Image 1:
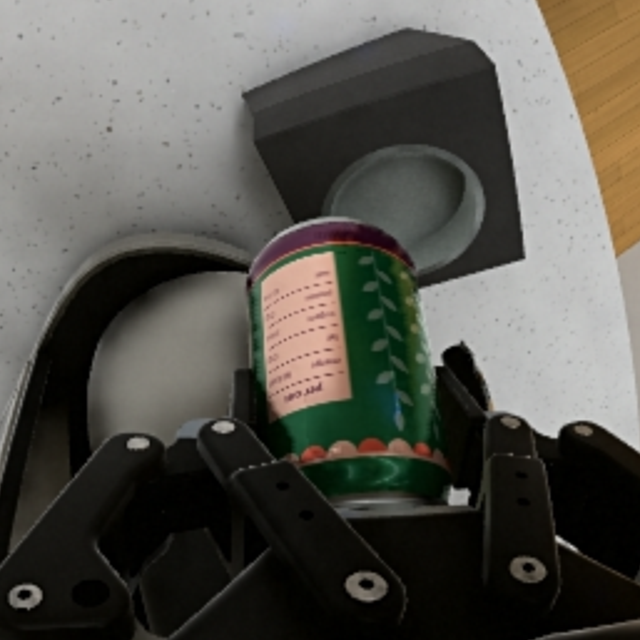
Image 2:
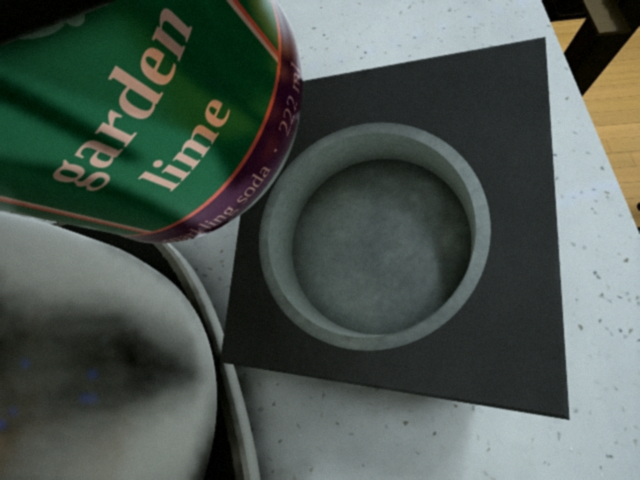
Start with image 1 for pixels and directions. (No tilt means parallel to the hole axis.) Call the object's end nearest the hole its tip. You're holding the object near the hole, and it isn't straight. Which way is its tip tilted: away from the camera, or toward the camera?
toward
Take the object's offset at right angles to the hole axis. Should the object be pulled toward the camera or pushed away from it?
pushed
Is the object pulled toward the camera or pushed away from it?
pulled
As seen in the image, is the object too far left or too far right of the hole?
Too far left
